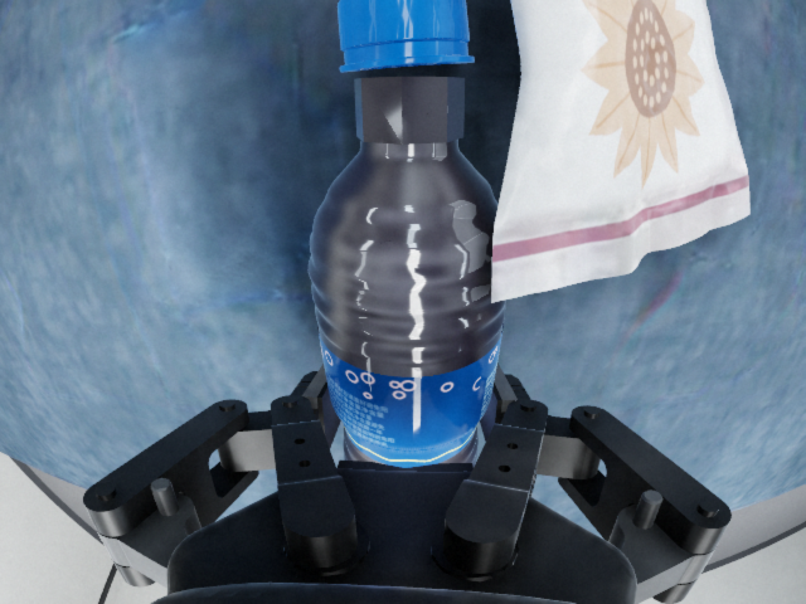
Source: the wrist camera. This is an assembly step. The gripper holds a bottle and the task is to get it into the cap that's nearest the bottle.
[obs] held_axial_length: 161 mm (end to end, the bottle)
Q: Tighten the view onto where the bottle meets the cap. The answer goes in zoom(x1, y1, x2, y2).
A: zoom(260, 0, 640, 380)
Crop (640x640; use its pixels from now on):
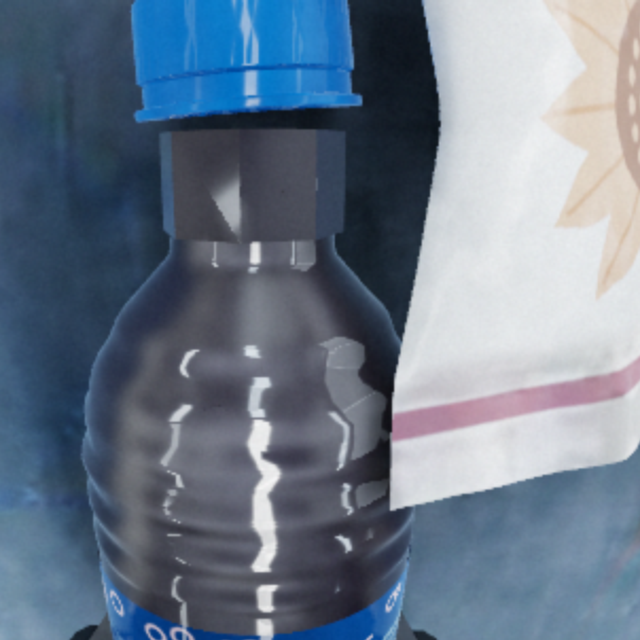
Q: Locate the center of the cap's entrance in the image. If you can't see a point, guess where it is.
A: (248, 110)
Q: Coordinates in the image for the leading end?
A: (251, 129)
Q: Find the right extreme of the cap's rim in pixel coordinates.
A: (335, 105)
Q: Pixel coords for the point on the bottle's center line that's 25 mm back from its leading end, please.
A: (252, 295)
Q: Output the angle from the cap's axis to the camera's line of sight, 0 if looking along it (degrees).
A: 89
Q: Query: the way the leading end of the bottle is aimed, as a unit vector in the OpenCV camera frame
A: [-0.01, -0.85, -0.53]
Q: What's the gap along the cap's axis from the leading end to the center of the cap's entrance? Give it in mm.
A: 3 mm
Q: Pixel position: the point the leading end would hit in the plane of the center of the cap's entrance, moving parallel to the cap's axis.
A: (249, 109)
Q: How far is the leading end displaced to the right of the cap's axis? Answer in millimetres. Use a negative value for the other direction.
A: 0
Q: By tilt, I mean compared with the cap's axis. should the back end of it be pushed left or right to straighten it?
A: right
